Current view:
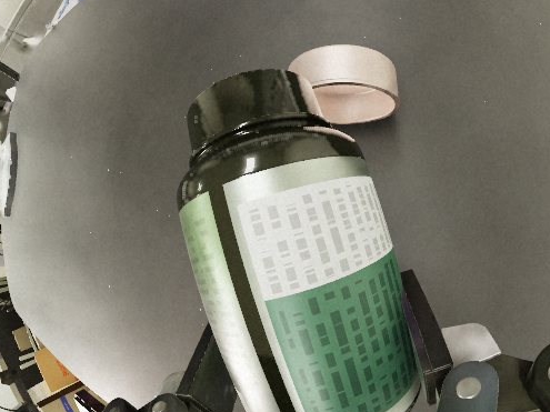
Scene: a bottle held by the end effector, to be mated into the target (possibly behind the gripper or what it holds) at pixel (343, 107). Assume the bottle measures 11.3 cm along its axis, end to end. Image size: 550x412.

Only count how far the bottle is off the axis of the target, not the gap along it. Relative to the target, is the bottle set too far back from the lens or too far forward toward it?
Too far forward toward the lens, 24.1 mm.
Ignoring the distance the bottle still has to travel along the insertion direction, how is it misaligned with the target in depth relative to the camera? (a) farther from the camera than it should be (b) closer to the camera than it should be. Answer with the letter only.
b
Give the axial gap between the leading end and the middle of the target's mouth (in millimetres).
10.9 mm
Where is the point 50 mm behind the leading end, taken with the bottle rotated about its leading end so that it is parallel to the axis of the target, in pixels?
x=246, y=246
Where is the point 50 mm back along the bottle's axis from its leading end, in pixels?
x=288, y=242
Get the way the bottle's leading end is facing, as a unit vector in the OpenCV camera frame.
[-0.28, -0.95, 0.15]
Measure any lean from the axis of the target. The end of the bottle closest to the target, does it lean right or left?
It leans left.
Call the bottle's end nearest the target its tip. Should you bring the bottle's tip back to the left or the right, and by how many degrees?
The right, 18°
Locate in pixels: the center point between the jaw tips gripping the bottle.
x=315, y=309
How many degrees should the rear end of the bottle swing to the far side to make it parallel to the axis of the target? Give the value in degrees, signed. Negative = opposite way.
7
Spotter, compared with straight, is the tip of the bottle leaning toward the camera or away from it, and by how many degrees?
Away from the camera, 7°
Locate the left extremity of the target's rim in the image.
x=290, y=105
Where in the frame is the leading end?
x=250, y=109
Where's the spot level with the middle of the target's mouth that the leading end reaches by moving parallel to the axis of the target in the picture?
x=252, y=83
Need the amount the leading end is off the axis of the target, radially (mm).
45.1 mm
